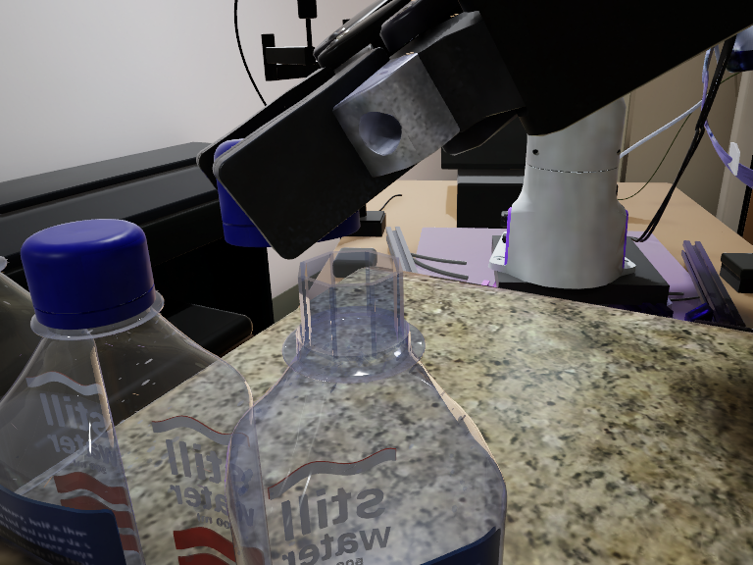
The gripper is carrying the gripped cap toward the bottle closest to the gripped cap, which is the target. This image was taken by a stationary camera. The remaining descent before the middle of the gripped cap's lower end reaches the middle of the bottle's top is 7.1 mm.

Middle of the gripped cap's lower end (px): (293, 233)
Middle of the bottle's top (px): (350, 266)
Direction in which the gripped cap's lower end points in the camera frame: [0.08, 0.96, 0.26]
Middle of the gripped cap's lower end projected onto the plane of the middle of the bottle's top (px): (296, 263)
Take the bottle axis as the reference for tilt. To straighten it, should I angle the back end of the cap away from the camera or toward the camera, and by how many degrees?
Toward the camera, 7 degrees
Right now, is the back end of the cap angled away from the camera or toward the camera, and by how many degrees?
Away from the camera, 7 degrees
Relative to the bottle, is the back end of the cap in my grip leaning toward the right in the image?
No
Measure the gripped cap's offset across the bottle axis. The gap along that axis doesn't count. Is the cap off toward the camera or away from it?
away
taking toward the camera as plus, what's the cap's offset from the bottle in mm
-4.1 mm
